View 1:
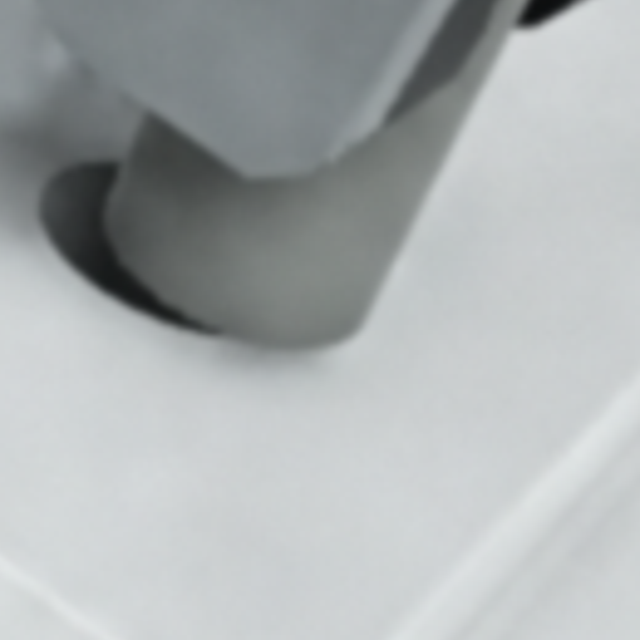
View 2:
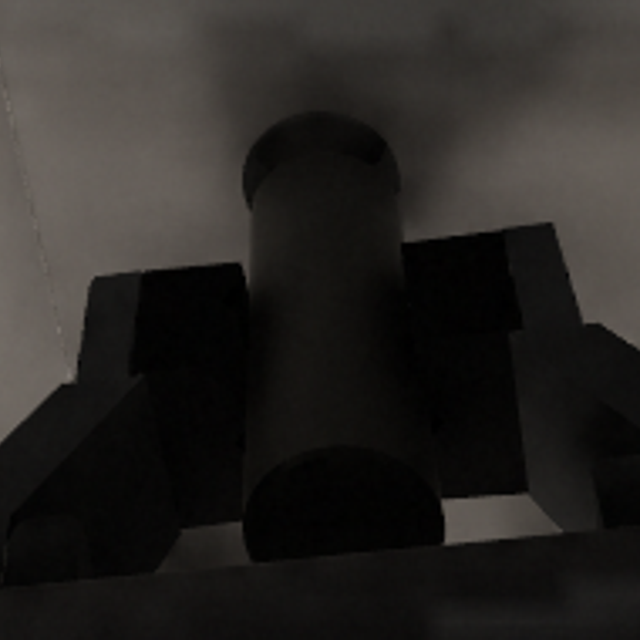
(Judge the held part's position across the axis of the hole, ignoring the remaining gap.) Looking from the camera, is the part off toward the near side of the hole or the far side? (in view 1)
Near side
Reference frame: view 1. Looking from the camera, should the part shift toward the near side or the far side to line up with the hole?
Far side
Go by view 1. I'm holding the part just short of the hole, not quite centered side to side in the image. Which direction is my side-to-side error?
Rightward.
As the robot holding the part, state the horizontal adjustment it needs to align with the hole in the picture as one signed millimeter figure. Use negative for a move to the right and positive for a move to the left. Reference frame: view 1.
+3.4 mm
